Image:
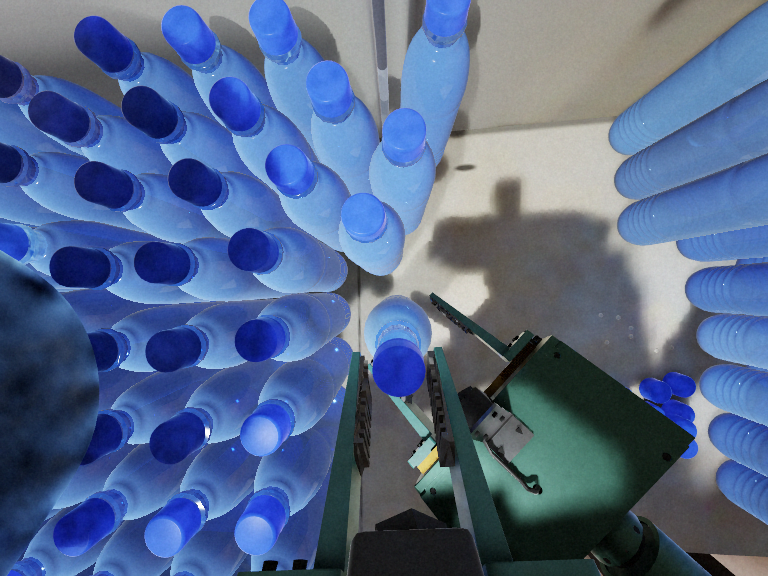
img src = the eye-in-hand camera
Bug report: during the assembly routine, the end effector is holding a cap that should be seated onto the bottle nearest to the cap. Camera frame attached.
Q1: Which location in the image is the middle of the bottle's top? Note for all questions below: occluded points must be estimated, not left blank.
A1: (398, 348)
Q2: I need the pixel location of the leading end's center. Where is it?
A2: (398, 362)
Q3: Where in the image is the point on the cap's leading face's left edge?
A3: (372, 362)
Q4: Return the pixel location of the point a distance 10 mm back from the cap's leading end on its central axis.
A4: (398, 369)
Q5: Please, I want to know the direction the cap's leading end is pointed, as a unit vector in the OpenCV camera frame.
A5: [0.03, -0.12, 0.99]
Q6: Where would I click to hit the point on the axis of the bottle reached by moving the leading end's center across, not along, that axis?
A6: (398, 353)
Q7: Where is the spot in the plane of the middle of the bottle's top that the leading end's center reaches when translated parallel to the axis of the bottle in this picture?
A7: (398, 357)
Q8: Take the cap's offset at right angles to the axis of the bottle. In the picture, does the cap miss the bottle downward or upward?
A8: It misses downward in the picture.
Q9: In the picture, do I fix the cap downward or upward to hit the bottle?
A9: Fix it upward in the picture.
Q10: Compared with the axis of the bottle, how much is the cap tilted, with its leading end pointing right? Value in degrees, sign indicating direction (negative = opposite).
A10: -1
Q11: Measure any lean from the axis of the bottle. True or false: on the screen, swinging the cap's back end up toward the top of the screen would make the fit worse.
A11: False
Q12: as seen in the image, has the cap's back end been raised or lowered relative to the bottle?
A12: it's been lowered.
